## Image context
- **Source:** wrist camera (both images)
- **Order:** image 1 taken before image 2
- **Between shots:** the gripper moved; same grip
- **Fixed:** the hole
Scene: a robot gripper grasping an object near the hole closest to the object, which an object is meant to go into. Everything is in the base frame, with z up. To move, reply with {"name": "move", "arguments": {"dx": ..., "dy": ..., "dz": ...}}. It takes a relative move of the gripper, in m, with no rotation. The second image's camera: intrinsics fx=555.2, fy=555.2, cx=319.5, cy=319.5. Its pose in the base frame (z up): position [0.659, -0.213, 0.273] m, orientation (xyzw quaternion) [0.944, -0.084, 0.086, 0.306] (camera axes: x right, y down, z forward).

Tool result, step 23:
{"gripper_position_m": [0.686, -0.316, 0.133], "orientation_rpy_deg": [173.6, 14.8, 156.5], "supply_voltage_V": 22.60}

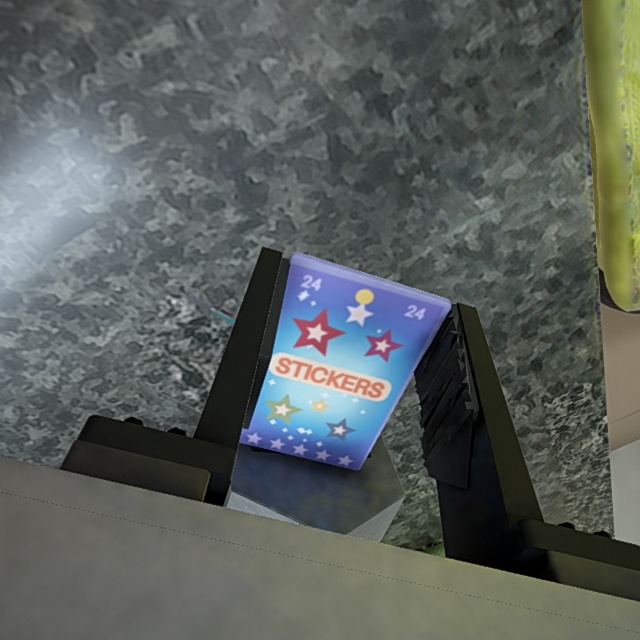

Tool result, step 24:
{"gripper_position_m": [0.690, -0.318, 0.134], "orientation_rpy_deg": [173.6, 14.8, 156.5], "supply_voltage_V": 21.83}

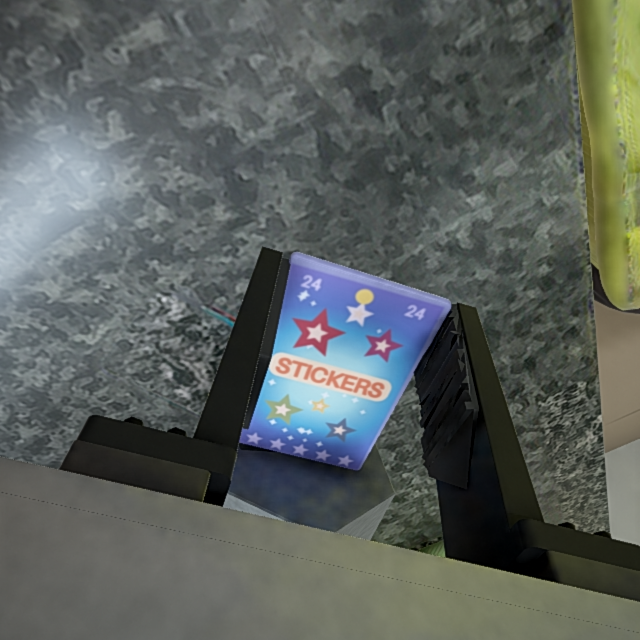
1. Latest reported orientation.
[173.6, 14.8, 156.5]
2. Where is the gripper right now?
[0.690, -0.318, 0.134]
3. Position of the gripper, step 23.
[0.686, -0.316, 0.133]
